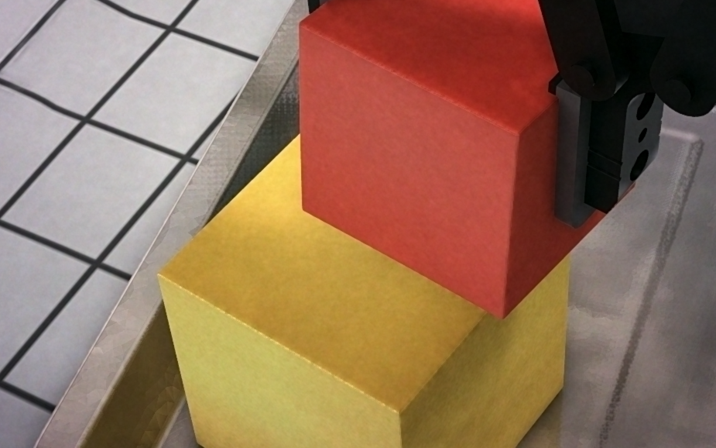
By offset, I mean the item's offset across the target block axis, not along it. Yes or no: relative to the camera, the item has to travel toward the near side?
No
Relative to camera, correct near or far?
Far
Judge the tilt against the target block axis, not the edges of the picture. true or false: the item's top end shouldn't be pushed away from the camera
true
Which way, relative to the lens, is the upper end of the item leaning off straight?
Away from the lens
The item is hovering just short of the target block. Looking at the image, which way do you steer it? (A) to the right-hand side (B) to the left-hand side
B
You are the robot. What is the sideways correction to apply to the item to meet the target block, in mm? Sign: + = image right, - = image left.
-23.0 mm
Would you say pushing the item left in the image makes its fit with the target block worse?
No
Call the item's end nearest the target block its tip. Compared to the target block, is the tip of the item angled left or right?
Left.
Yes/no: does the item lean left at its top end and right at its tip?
no
